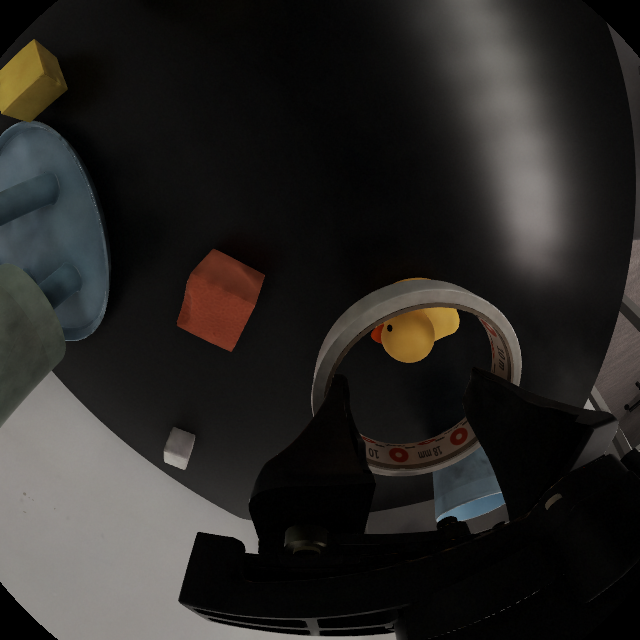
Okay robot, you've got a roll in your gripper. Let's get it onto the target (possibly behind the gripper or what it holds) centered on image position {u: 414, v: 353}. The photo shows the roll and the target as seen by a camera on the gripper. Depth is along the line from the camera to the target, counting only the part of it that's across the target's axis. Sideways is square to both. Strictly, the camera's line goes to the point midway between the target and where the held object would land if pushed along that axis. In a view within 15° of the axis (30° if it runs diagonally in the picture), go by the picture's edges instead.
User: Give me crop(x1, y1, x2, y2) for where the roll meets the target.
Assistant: crop(320, 210, 600, 490)
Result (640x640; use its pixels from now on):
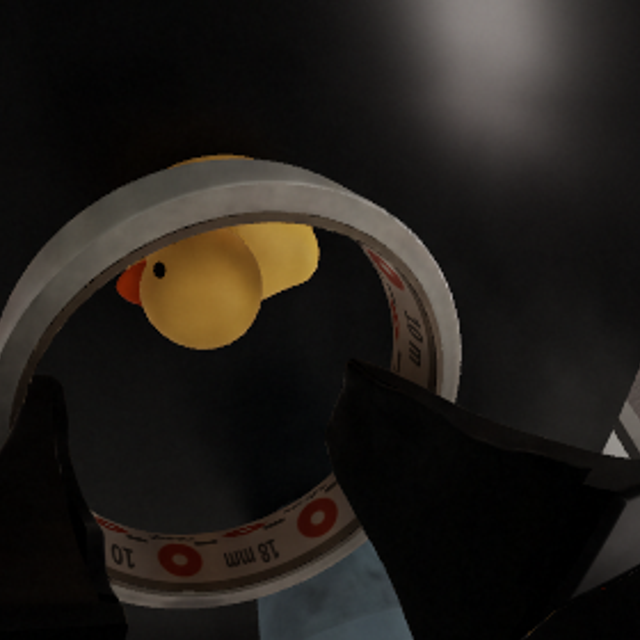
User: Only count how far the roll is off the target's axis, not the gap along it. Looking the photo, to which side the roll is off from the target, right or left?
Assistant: Left
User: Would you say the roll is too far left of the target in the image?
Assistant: Yes
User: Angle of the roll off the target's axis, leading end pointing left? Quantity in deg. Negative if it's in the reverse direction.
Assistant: 4.8
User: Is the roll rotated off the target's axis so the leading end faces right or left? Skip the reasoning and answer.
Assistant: Left
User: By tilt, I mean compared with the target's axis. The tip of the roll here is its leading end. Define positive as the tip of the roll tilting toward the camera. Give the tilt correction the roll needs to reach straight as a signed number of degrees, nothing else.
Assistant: 15.6
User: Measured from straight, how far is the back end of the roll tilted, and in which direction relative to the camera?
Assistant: 15.6°, toward the camera
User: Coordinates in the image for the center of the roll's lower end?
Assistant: (218, 387)
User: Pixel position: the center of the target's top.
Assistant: (215, 327)
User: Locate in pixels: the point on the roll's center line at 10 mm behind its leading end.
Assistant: (231, 415)
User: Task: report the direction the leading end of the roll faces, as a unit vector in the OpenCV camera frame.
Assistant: [0.06, -0.32, 0.95]
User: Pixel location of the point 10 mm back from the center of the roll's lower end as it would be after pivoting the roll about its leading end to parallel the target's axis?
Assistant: (229, 426)
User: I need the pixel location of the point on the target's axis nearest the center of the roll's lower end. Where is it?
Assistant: (235, 384)
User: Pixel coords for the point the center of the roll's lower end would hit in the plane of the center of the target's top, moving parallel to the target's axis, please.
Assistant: (200, 330)
